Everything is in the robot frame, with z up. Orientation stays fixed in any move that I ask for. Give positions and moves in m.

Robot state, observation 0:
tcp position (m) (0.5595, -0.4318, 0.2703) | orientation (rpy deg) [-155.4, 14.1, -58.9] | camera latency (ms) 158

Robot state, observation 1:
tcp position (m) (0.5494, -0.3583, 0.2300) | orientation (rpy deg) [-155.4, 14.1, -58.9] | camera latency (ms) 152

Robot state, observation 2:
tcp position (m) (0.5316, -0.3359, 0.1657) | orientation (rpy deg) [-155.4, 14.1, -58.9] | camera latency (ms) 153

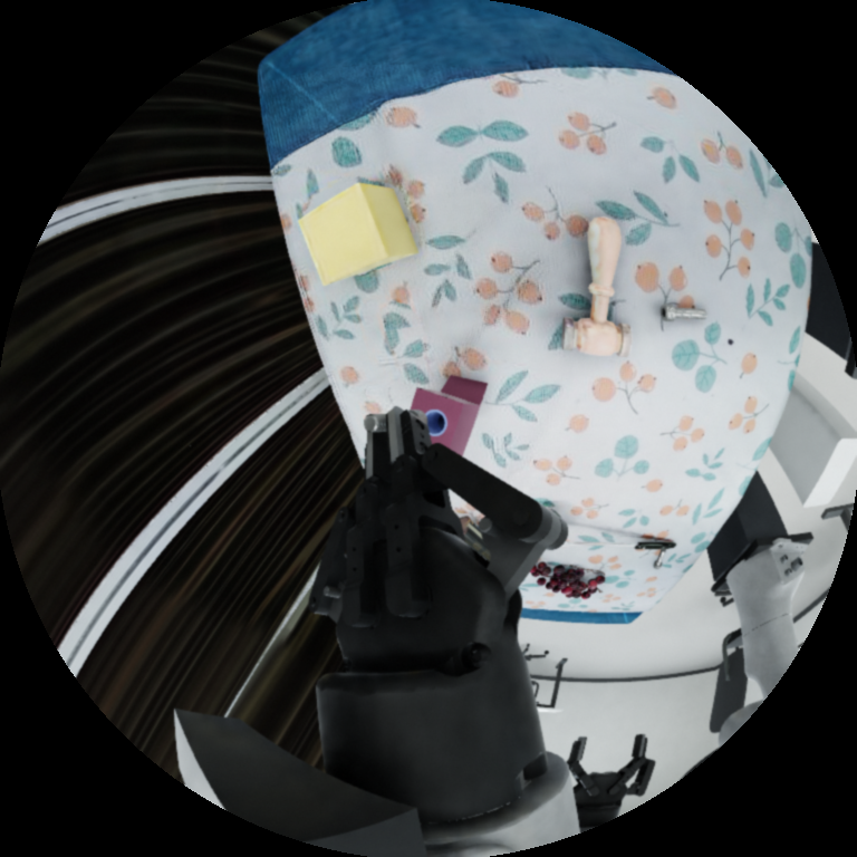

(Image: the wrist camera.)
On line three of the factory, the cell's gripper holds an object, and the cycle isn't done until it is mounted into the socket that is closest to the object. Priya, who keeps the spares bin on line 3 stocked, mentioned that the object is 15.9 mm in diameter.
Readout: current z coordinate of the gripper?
0.1657 m
